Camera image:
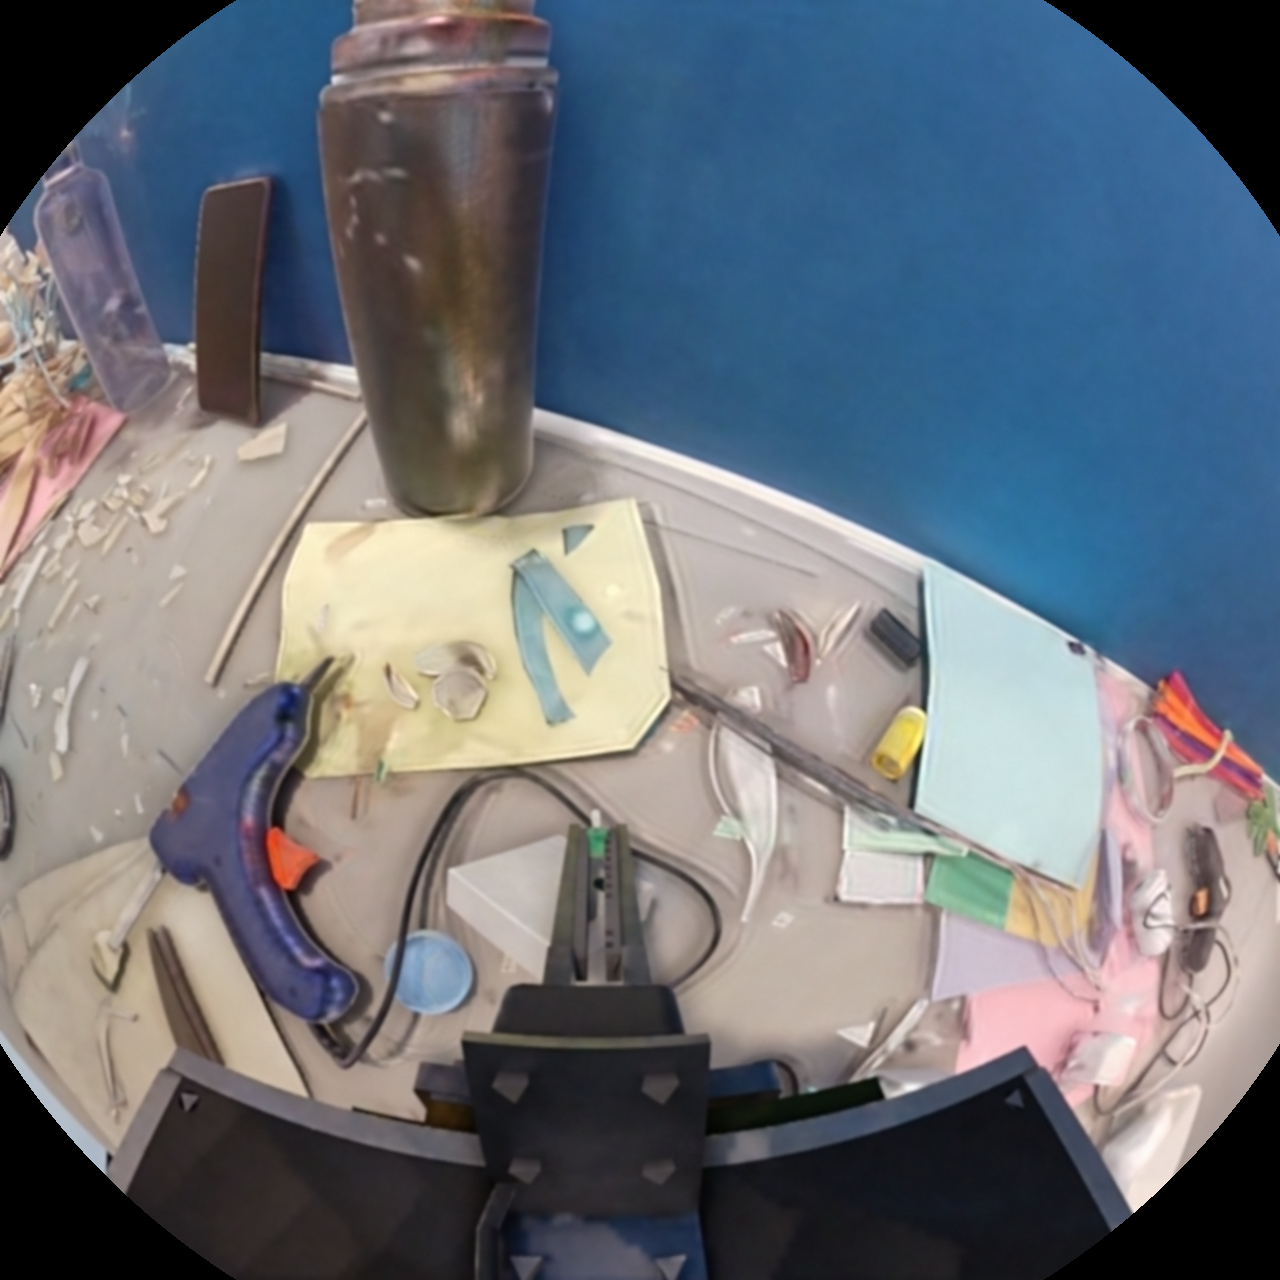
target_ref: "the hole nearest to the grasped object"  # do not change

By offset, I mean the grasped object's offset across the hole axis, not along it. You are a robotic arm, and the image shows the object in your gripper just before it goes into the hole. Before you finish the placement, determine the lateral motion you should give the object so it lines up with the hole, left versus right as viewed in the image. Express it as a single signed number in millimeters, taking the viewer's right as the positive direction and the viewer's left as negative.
+5 mm
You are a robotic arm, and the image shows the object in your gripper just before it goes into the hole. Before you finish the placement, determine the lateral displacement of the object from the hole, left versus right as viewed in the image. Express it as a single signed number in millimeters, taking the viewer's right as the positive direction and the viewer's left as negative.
-5 mm
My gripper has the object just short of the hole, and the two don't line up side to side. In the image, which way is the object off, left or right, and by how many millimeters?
Left, 5 mm
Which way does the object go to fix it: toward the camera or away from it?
Toward the camera, 2 mm.
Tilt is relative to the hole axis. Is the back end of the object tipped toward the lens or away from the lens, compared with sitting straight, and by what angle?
Toward the lens, 12°
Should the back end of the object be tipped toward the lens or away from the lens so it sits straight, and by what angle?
Away from the lens, 12°
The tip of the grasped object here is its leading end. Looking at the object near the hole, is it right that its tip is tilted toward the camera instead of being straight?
No
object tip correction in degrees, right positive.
-11
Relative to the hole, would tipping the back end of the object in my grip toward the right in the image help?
Yes
